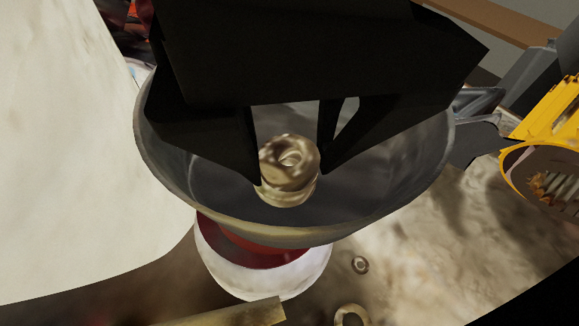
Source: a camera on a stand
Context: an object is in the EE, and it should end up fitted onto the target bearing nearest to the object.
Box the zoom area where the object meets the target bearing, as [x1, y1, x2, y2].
[190, 120, 330, 260]
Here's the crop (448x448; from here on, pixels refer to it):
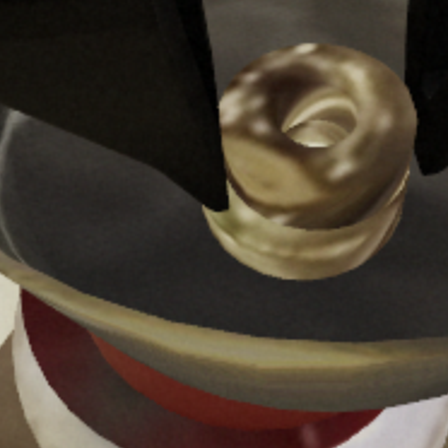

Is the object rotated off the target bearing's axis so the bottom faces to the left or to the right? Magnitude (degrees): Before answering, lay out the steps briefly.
Bottom at [316, 149]
10 mm back along its center line: [317, 114]
If it were straight, that would be at [317, 116]
The difference has a component of 0.2 px to the right
At about 5.88 px/mm, that's 0.2 / 5.88 = 0.0 mm
Its top leans asin(0.0 / 10) = 0° that way
Answer: 0°

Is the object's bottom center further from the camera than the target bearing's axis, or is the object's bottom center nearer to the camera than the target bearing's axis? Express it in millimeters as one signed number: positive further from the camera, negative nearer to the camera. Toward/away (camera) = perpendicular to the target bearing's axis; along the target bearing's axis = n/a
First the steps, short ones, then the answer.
Bottom at [316, 149], target bearing at [303, 159]
Gap along the axis ≈ 5.7 mm
Pushed straight on, it lands at [316, 167]
Its miss has a component of 8.2 px nearer to the camera
Scale that way ≈ 4.44 px/mm
Offset = 8.2 / 4.44 = 1.8 mm
Answer: -1.8

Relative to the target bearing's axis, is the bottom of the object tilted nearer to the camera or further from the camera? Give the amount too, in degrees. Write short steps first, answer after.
If it were straight, the object would be seen about 35° from end-on
It's seen about 37° from end-on
Its top leans 37 - 35 = 2° further from the camera, so its bottom points nearer to the camera
Answer: nearer, 2°

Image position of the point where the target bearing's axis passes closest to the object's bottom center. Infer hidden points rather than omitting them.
[303, 141]
